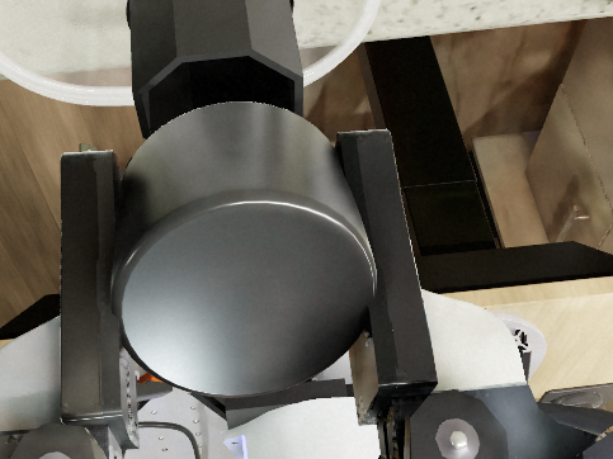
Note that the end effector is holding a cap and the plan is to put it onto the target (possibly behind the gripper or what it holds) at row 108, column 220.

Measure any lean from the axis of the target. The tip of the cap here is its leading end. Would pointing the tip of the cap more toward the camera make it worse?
No
